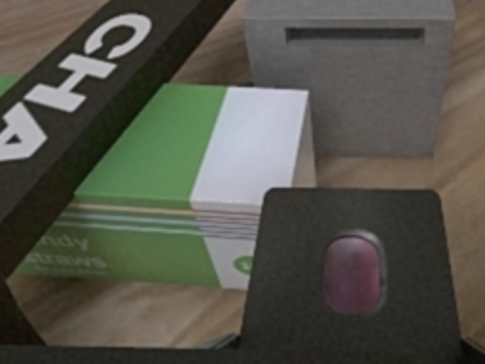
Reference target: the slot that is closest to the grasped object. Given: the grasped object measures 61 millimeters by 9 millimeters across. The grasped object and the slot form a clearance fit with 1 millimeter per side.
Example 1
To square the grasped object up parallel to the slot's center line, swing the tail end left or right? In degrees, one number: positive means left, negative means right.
0

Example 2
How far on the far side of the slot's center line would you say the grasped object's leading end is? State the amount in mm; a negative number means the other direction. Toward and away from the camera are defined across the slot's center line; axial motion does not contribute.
+9.4

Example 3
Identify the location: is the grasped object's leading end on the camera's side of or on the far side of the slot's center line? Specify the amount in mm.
far side, 9.4 mm

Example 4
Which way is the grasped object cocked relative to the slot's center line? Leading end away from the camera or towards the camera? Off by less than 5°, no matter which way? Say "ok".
ok

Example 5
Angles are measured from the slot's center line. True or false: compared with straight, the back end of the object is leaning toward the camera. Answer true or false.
true

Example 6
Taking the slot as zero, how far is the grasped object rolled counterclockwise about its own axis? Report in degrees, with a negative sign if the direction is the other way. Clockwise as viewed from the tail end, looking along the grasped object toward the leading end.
-1
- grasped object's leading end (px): (352, 195)
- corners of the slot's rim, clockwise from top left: (284, 27), (425, 28), (423, 46), (286, 45)
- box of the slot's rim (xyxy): [284, 27, 425, 46]
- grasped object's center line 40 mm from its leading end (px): (350, 312)
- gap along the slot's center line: 74.5 mm
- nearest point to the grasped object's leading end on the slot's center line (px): (352, 180)
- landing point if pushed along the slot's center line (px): (354, 52)
